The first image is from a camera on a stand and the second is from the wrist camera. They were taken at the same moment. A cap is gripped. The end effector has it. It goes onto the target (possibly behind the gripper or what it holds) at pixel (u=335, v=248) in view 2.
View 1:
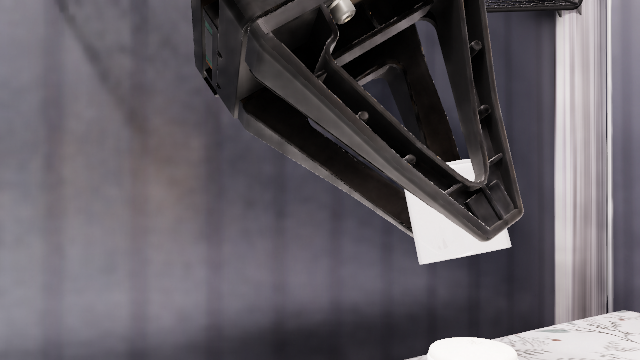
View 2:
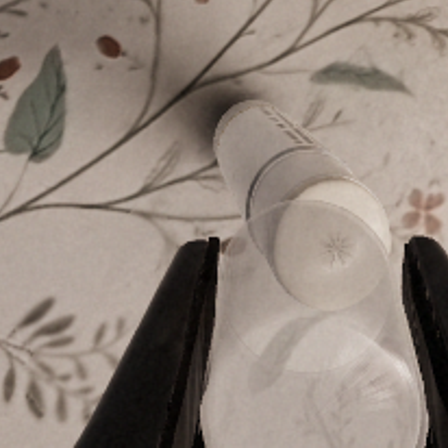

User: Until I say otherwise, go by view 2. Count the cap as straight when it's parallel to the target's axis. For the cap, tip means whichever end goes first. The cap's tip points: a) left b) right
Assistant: b
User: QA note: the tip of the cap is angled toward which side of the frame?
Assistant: Right
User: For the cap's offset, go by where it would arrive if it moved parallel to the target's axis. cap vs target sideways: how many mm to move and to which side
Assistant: 11 mm, right
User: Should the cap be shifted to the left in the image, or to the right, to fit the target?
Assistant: It should be shifted to the right.
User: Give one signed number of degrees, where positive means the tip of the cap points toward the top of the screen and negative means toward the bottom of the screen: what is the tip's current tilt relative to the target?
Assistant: 9
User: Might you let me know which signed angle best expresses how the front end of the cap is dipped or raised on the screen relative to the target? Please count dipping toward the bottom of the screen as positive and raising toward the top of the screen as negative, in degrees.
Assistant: -9°
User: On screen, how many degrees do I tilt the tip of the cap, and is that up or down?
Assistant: 9°, down
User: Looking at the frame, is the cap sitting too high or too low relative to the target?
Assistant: Too high
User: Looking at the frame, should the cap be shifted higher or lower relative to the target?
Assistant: Lower
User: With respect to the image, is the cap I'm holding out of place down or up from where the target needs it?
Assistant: up
